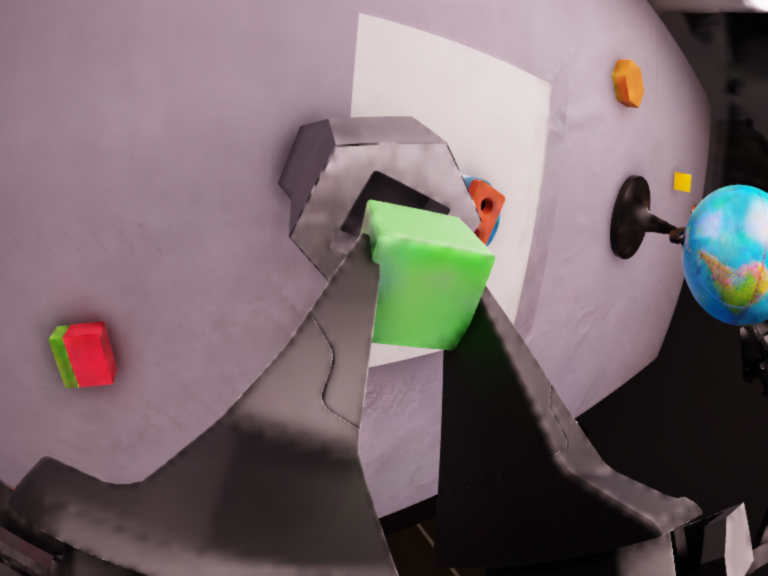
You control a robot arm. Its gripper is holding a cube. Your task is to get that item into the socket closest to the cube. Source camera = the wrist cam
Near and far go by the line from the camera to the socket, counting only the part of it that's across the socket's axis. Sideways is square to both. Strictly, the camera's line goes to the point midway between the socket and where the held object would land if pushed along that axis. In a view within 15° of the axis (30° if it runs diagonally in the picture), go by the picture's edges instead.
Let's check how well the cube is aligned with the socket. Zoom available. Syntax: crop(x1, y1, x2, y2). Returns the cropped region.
crop(270, 80, 550, 360)
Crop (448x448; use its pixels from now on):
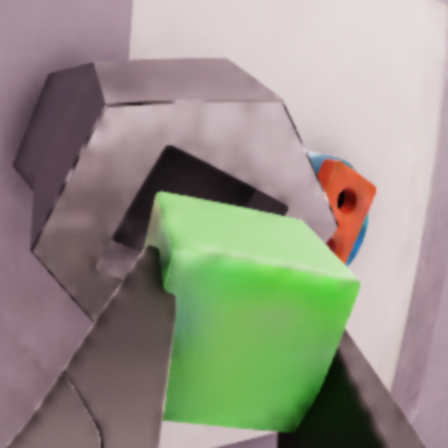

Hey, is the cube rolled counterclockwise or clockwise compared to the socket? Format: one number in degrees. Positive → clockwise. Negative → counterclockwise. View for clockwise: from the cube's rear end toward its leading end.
-16.5

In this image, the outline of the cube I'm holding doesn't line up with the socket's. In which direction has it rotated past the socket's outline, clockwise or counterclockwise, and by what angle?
Counterclockwise, 16.5°.

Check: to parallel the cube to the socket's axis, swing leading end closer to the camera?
yes

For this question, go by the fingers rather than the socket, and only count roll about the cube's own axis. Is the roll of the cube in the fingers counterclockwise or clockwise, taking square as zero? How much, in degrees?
counterclockwise, 12.5°

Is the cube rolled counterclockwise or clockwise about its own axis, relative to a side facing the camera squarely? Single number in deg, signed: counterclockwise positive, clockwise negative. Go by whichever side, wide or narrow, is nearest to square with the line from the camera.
-35.6
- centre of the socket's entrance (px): (193, 236)
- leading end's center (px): (213, 274)
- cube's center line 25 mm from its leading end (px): (243, 345)
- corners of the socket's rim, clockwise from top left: (166, 142), (290, 207), (214, 314), (93, 268)
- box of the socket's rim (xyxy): [93, 142, 290, 314]
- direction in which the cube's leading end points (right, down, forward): [-0.12, -0.49, 0.86]
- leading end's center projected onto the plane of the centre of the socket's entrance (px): (195, 235)
